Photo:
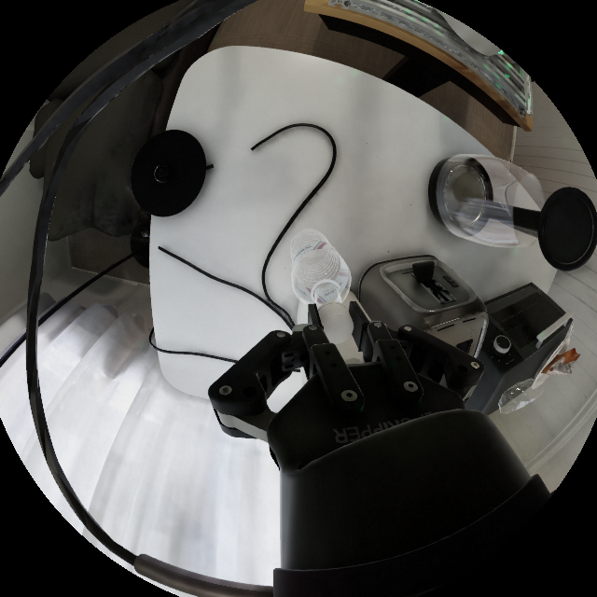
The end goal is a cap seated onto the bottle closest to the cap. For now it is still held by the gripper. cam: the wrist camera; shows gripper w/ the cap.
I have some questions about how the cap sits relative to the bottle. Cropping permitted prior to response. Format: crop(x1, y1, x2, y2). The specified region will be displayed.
crop(270, 250, 370, 350)
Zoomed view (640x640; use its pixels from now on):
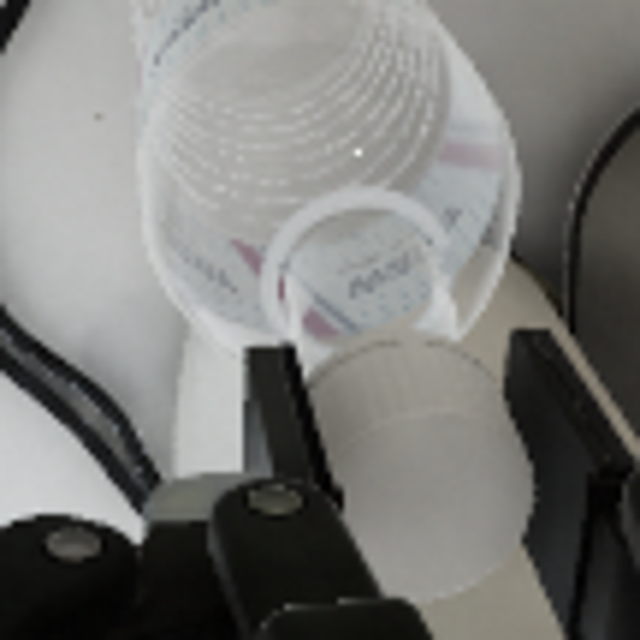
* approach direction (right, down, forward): [-0.05, -0.47, 0.88]
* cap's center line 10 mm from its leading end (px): [409, 473]
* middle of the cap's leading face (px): [394, 428]
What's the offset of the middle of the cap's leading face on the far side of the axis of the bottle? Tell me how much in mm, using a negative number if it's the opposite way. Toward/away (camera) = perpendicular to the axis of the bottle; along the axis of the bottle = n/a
+1.6
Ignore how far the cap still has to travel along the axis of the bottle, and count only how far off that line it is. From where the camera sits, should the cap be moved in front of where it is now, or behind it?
in front
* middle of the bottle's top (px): [378, 337]
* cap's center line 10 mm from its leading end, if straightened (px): [409, 474]
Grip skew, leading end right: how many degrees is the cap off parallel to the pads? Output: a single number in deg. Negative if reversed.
0
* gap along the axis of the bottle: 19.2 mm
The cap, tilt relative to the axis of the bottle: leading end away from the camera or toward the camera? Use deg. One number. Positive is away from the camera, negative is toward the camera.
0
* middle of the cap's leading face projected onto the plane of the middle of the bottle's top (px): [369, 351]
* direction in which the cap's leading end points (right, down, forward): [-0.05, -0.46, 0.89]
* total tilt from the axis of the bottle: 1 deg
